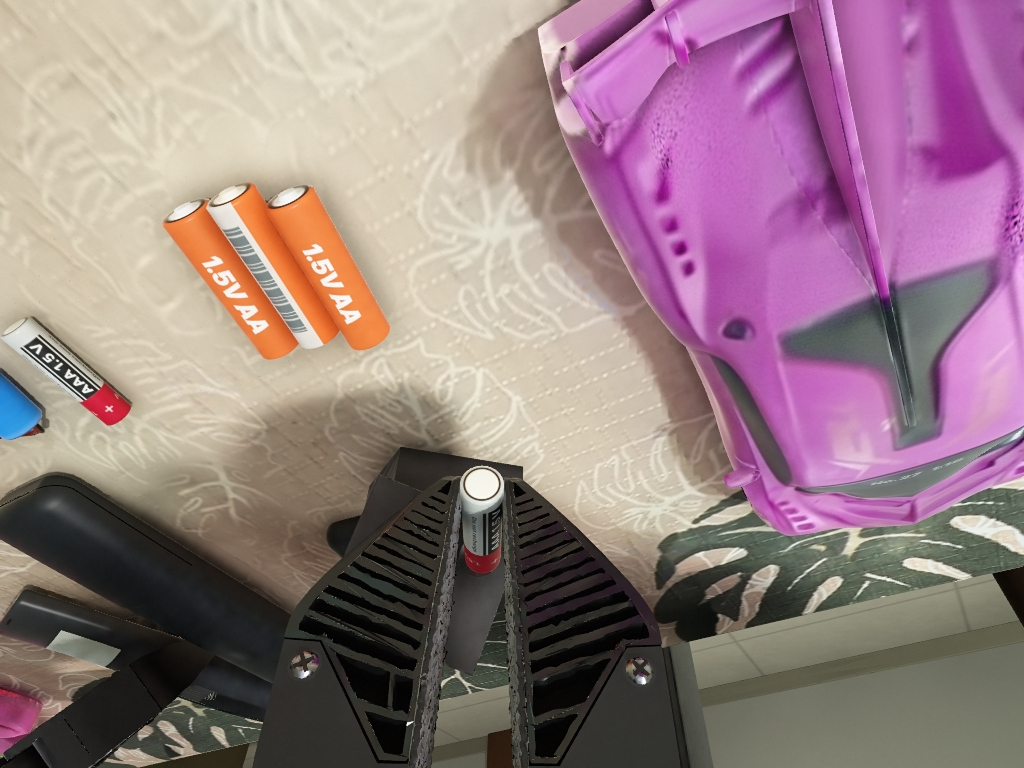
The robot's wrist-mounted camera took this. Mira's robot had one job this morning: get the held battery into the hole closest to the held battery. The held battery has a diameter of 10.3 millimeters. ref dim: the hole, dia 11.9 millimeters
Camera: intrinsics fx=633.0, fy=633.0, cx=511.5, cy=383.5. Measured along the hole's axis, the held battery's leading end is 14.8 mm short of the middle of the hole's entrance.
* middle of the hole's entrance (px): (478, 556)
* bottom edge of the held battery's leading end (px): (482, 575)
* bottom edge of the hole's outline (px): (478, 576)
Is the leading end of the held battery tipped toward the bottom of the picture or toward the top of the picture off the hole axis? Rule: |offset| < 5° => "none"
down
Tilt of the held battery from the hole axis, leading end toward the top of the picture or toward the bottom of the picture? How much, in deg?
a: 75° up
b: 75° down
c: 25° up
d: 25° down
d
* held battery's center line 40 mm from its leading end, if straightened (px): (477, 566)
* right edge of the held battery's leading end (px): (500, 558)
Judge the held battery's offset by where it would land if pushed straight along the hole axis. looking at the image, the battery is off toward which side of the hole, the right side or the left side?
the right side
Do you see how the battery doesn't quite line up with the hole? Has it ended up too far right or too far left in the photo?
It's ended up too far right.
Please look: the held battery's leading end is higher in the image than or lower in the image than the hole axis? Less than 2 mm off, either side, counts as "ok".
ok
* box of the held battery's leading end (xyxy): [465, 541, 500, 574]
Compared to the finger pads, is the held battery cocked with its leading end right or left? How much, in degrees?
0°
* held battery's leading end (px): (482, 558)
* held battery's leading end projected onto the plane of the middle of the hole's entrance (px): (484, 555)
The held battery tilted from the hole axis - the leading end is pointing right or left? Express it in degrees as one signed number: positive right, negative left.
-1
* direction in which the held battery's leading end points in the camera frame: [-0.03, 0.61, 0.79]
